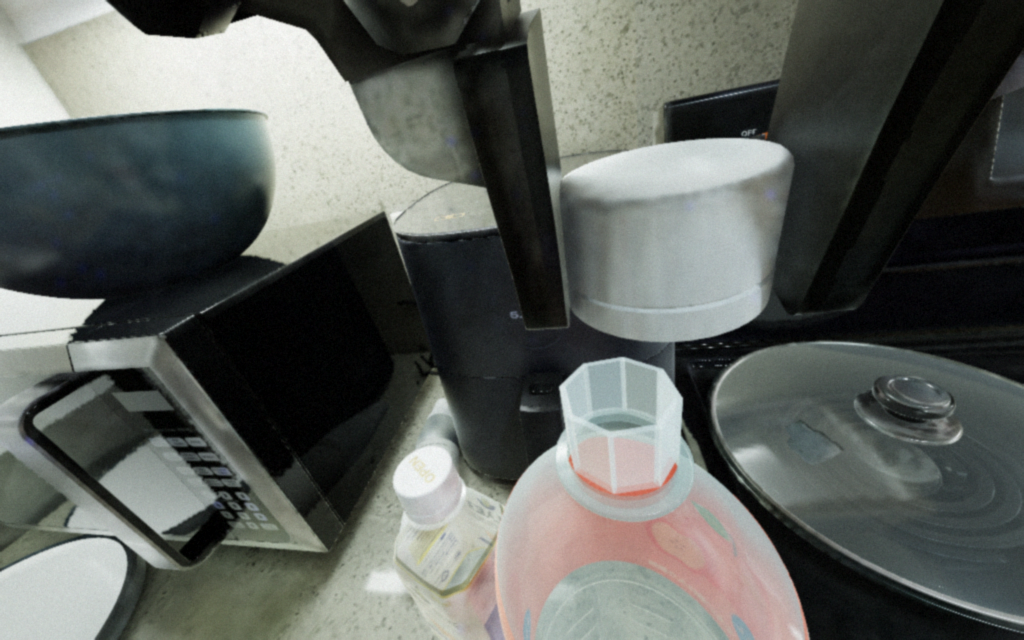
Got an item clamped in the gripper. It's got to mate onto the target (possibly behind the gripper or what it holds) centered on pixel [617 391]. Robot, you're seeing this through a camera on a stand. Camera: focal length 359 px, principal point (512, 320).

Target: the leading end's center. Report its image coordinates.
(658, 288)

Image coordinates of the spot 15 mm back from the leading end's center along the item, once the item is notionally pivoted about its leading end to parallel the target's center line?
(660, 198)

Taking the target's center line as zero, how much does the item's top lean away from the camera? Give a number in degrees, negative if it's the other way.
-4.4

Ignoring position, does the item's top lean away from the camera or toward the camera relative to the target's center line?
toward

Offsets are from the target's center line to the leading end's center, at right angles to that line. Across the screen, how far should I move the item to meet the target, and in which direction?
8 mm to the left

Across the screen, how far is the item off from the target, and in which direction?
8 mm to the right

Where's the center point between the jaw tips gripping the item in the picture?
(661, 282)

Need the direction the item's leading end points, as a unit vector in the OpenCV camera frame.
[0.22, 0.82, 0.53]

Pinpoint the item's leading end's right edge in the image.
(765, 281)

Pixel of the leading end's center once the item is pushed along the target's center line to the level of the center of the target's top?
(657, 401)

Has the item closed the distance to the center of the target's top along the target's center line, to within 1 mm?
no

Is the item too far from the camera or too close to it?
Too close to the camera, by 2 mm.

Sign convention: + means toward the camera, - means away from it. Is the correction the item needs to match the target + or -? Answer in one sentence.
The correction is -.
